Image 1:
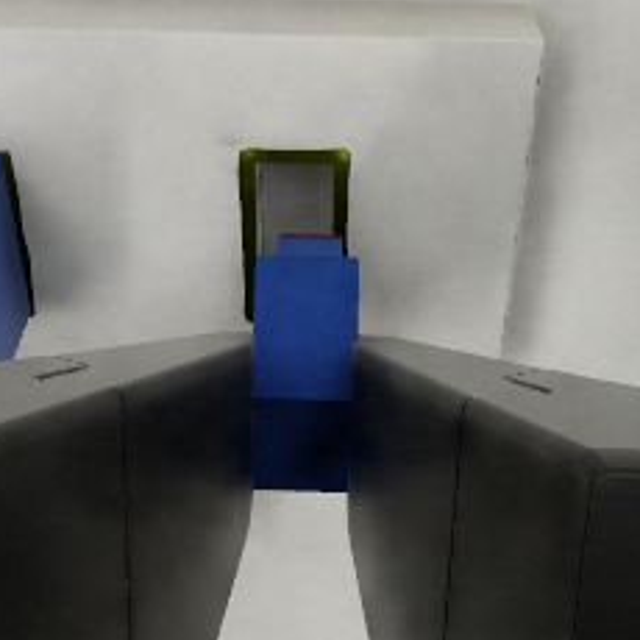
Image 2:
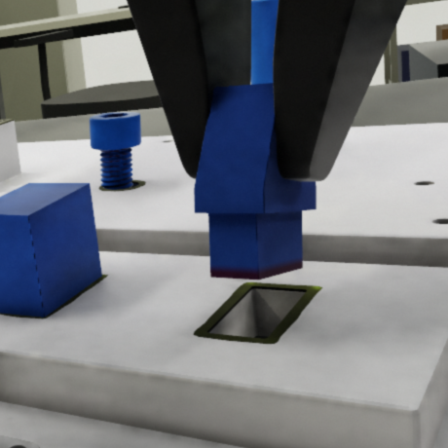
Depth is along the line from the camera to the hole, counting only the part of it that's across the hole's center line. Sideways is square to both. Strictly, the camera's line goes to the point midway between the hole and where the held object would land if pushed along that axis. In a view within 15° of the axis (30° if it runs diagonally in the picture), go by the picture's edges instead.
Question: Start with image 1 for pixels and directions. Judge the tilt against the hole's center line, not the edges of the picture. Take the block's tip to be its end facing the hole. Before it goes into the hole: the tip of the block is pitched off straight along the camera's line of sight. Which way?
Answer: Away from the lens
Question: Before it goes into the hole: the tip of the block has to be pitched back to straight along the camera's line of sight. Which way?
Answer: Toward the lens
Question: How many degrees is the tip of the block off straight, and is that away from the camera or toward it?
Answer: 13°, away from the camera
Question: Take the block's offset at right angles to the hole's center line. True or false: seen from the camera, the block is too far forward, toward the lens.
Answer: False
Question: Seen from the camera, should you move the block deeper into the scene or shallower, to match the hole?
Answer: Shallower
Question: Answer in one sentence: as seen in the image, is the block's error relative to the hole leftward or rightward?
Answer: Its error is rightward.
